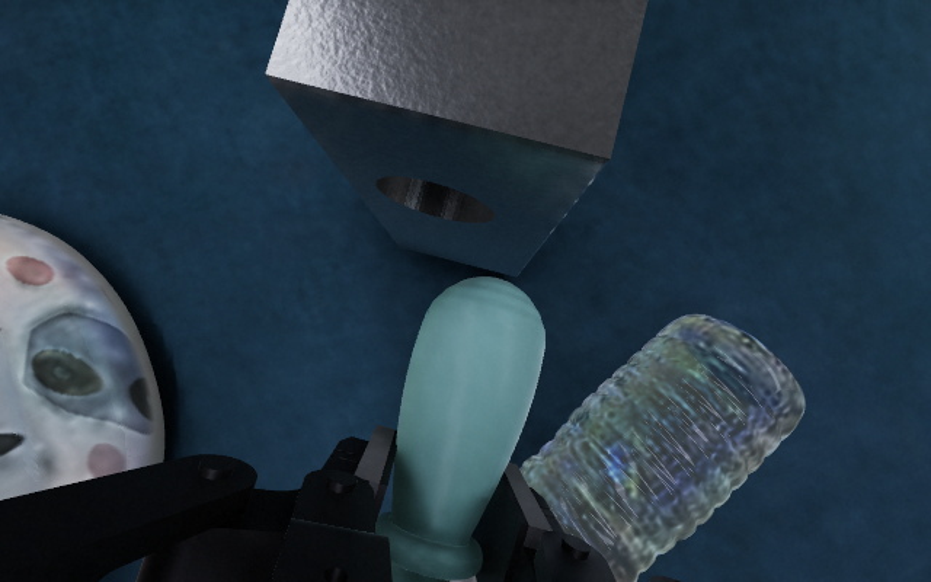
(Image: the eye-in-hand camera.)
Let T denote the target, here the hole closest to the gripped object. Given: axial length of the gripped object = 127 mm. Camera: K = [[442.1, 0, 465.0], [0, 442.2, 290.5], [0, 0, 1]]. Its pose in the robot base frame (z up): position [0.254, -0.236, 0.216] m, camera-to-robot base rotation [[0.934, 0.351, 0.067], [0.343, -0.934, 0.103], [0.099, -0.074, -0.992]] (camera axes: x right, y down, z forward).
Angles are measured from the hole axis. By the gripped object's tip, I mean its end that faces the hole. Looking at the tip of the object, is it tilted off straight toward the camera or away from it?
Away

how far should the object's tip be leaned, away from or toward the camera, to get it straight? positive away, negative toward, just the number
-8°
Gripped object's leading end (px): (498, 280)
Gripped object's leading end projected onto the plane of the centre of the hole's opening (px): (513, 220)

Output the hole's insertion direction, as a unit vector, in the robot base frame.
[-0.09, 1.00, 0.00]

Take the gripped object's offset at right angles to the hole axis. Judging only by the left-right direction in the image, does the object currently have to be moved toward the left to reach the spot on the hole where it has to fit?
Yes
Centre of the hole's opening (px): (435, 202)

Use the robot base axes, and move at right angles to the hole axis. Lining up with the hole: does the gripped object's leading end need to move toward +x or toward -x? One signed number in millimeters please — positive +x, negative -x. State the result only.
-21.8
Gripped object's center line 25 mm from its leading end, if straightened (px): (475, 371)

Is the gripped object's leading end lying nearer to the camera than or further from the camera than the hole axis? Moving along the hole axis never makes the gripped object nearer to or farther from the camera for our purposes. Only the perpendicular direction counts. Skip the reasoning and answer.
Nearer

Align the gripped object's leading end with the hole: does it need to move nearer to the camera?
No
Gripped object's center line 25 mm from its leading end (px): (474, 371)
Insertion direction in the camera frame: [0.25, -0.96, 0.10]
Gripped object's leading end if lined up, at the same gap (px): (419, 260)

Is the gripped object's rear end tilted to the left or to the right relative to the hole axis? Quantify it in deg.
1 deg left
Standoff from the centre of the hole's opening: 16.9 mm
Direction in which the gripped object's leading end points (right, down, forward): [0.26, -0.93, 0.24]
